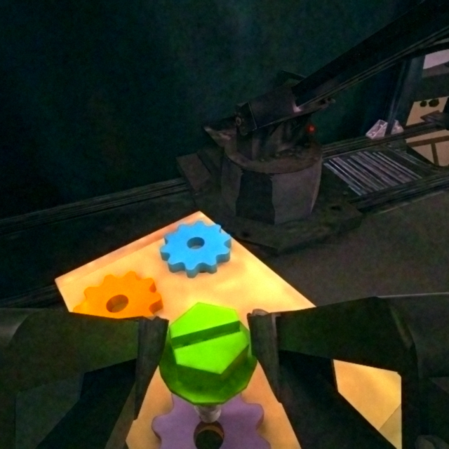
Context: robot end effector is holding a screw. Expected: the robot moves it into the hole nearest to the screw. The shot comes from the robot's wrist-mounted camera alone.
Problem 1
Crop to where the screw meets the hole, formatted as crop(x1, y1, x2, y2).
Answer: crop(110, 299, 260, 449)
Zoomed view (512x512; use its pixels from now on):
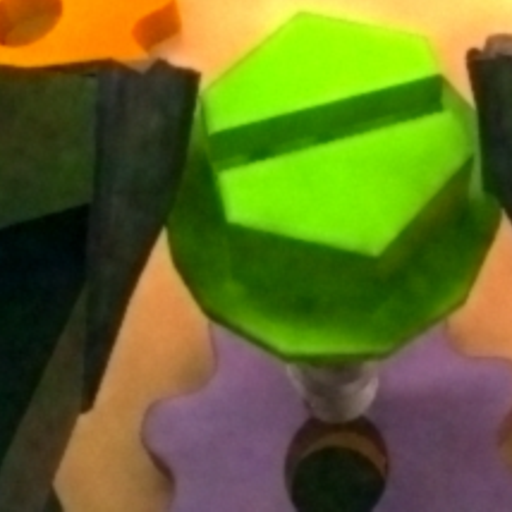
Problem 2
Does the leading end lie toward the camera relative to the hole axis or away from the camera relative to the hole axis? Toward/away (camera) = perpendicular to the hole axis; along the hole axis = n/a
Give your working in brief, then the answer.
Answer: Leading end at [336, 377], hole at [335, 466]
Gap along the axis ≈ 5.7 mm
Pushed straight in, it lands at [339, 394]
Its miss has a component of 66.7 px away from the camera
Scale that way ≈ 8.37 px/mm
Offset = 66.7 / 8.37 = 8.0 mm
Answer: Away
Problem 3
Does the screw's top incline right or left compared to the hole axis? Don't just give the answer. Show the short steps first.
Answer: Leading end at [336, 377]
50 mm back along its center line: [340, 175]
If it were straight, that would be at [296, 178]
The difference has a component of 43.6 px right
At about 9.93 px/mm, that's 43.6 / 9.93 = 4.4 mm
Its top leans asin(4.4 / 50) = 5° that way, so its leading end points left
Answer: Right
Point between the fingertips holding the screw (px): [334, 91]
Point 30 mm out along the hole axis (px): [313, 370]
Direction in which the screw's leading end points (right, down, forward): [-0.04, 0.78, 0.63]
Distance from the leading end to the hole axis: 8.3 mm
